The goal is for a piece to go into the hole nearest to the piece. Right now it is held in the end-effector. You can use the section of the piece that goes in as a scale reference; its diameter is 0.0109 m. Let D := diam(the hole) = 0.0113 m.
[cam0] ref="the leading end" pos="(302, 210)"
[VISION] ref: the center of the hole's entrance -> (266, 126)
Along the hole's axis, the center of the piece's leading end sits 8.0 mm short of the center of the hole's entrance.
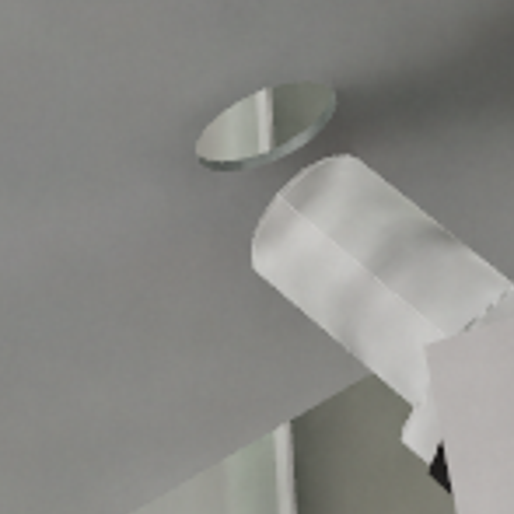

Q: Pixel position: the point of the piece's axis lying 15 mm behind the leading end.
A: (446, 329)

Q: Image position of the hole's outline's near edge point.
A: (251, 93)

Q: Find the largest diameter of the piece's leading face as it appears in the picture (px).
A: 151 px

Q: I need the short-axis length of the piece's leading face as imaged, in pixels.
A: 66 px

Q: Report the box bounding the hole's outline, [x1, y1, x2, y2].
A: [195, 80, 335, 170]

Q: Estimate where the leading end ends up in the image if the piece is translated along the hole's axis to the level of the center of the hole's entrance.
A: (262, 126)

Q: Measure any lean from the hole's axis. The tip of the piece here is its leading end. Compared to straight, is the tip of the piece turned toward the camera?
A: No

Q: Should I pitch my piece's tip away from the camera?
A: No.

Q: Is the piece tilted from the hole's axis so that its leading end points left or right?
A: Left

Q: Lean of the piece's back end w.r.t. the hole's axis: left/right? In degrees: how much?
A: Right, 21°

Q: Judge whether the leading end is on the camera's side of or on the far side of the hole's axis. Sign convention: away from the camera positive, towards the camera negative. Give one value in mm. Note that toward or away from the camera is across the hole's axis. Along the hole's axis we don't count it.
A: 0
